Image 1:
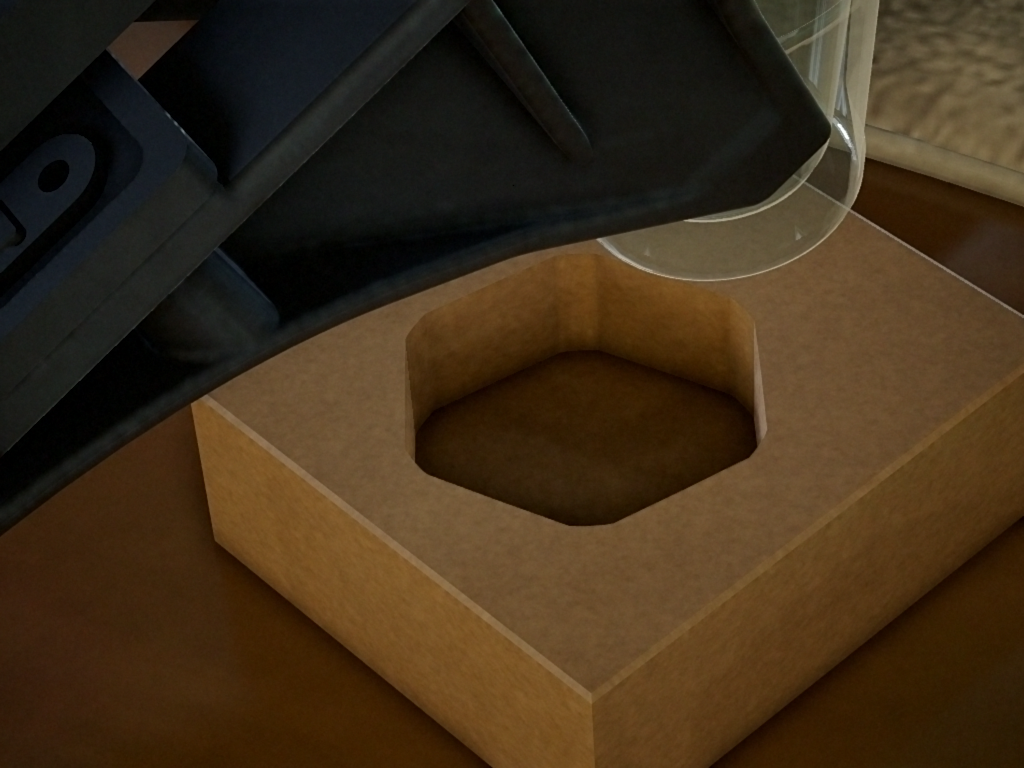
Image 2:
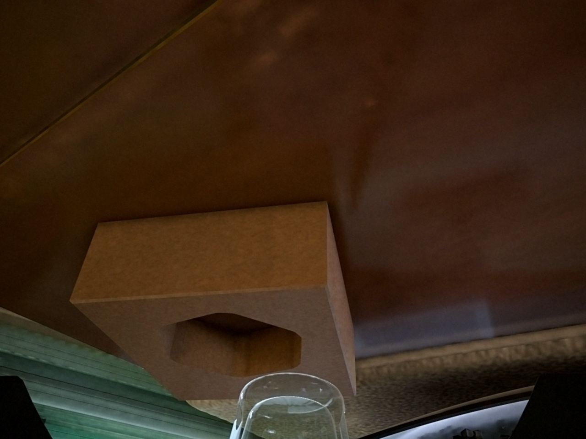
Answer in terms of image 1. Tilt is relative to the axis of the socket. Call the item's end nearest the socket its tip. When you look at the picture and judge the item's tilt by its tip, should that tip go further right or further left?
The tip should go further left.
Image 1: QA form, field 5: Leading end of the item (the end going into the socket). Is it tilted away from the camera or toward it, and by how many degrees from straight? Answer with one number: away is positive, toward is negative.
4°
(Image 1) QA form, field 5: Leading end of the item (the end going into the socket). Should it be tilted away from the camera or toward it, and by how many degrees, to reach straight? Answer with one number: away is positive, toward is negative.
-4°
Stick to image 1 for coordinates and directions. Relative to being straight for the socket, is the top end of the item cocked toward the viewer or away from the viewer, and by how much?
Toward the viewer, 4°
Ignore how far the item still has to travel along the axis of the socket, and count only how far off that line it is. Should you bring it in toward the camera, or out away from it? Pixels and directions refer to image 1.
In toward the camera
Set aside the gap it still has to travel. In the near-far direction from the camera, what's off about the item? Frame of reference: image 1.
It's too far from the camera.
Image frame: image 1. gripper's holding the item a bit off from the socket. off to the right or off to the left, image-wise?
to the right
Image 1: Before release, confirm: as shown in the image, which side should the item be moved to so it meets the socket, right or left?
Left
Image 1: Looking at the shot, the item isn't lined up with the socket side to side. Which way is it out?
Right
